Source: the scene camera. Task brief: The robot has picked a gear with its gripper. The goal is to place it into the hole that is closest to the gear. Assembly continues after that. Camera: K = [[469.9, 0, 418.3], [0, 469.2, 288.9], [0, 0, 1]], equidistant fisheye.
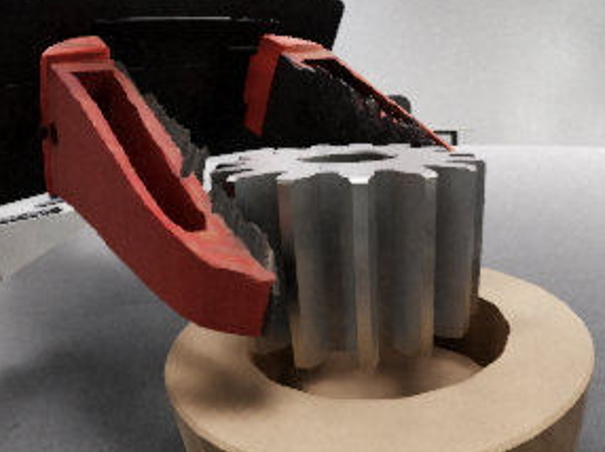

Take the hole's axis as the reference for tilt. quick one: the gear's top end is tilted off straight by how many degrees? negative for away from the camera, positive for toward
+2°
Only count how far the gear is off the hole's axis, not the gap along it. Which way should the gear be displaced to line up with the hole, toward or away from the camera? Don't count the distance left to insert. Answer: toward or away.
toward
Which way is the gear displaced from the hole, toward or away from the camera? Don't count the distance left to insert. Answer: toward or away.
away
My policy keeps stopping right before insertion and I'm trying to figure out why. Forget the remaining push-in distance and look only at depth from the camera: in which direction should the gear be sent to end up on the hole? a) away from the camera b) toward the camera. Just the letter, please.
b
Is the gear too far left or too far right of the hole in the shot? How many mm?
Left, 3.8 mm
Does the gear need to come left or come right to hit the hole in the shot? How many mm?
Right, 3.8 mm
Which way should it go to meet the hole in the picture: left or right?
Right
